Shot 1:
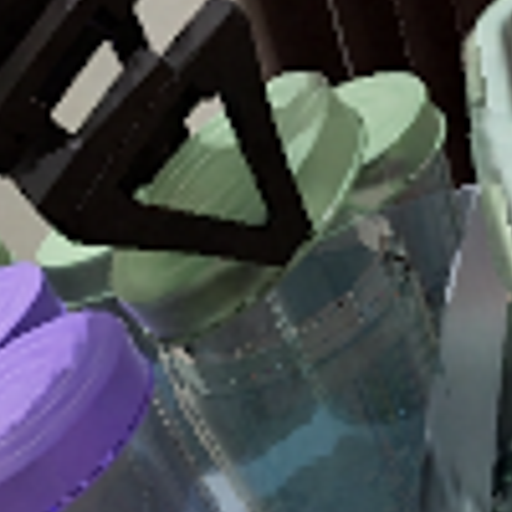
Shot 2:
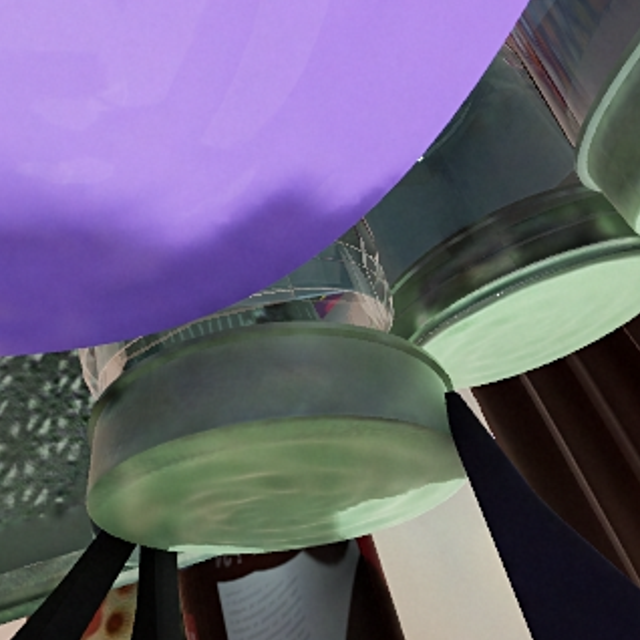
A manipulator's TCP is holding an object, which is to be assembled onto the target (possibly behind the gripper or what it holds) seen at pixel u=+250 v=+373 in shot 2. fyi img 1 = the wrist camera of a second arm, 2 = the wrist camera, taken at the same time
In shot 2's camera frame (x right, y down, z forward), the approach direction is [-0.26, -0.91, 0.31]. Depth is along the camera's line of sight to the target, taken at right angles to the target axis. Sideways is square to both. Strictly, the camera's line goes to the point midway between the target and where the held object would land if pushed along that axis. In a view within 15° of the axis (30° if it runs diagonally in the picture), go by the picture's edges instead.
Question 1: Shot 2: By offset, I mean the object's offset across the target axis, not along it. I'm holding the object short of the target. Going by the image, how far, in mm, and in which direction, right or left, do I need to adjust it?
1.6 mm, left

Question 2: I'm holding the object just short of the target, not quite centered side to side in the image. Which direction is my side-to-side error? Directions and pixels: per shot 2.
Rightward.

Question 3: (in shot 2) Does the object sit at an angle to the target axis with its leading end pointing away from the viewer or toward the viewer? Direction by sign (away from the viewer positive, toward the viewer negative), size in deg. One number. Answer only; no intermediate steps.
18

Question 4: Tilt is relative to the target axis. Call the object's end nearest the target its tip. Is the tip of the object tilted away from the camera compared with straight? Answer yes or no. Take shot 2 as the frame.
yes

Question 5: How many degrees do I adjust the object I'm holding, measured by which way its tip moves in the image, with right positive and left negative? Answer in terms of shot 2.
-8°

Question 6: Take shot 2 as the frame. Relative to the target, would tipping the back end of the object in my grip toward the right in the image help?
Yes

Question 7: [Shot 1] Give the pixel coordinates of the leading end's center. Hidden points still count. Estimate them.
(247, 218)

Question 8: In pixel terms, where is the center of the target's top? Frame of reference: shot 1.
(271, 277)

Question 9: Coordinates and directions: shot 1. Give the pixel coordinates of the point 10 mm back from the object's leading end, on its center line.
(229, 198)

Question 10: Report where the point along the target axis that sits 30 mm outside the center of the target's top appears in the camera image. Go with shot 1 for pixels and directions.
(240, 198)

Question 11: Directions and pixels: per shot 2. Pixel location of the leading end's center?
(275, 442)

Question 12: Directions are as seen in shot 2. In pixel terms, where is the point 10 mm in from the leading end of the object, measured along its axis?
(279, 475)

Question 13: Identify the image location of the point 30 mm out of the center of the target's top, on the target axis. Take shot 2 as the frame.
(277, 471)

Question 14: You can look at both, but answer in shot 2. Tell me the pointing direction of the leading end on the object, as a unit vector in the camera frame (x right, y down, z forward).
[-0.10, -0.80, 0.59]

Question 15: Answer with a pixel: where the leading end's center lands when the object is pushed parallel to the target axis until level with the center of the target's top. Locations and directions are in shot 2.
(255, 371)

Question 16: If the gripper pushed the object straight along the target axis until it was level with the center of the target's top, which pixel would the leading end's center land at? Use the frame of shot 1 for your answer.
(270, 275)
